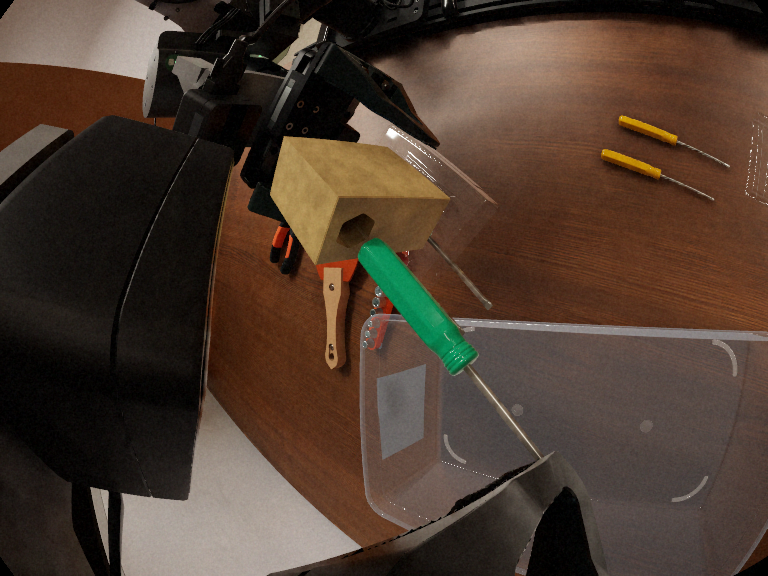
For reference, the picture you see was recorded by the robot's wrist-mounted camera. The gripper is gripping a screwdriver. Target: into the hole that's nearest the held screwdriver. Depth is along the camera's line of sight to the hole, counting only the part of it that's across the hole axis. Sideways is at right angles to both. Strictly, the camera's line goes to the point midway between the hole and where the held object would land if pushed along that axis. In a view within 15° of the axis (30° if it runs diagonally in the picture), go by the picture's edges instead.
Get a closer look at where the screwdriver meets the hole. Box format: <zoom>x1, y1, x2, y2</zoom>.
<zoom>280, 180, 440, 340</zoom>
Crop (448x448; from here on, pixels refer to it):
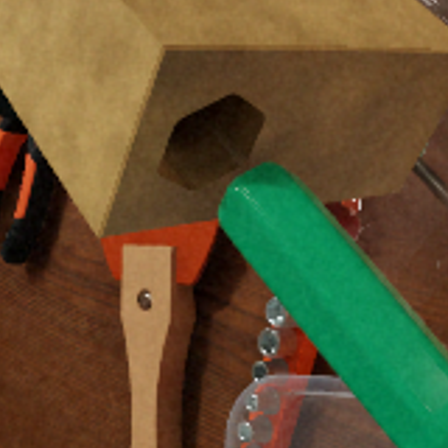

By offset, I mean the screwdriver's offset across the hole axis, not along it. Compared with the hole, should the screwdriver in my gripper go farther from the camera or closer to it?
It should go closer to the camera.

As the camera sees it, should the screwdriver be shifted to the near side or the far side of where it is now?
the near side

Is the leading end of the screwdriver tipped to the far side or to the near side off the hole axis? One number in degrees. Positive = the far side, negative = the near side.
-1

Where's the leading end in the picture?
[248, 187]

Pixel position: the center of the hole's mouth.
[212, 143]

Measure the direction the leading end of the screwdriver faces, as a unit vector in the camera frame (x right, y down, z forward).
[-0.56, -0.71, 0.44]

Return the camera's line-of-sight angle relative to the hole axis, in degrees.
52°

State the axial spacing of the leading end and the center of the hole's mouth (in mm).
7.6 mm

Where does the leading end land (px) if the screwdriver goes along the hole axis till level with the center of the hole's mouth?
[217, 150]

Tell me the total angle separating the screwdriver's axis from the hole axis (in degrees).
1°
